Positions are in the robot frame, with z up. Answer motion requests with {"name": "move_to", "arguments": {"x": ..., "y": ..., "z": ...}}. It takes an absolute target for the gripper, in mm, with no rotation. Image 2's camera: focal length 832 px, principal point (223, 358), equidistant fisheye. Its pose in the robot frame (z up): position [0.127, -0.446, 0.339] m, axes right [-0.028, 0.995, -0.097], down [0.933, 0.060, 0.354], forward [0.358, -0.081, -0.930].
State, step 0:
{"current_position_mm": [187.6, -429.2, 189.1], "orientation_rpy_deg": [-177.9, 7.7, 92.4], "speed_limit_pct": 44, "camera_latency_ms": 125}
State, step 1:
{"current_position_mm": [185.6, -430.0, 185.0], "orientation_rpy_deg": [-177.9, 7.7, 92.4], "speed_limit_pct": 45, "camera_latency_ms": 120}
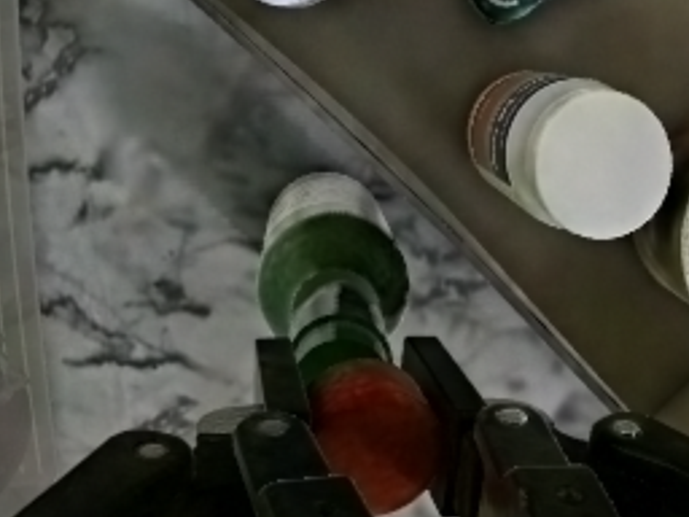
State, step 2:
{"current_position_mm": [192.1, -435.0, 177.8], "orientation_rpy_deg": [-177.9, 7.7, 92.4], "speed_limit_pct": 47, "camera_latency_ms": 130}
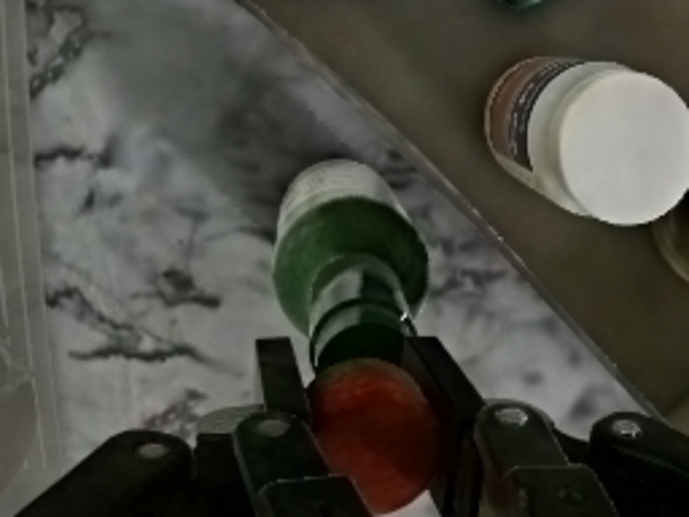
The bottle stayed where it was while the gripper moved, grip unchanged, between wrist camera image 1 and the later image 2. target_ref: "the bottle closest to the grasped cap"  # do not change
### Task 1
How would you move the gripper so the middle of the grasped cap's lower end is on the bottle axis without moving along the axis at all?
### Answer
{"name": "move_to", "arguments": {"x": 190.5, "y": -432.1, "z": 177.8}}
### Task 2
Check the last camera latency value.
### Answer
130 ms
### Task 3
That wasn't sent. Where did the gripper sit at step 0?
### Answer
[187.6, -429.2, 189.1]
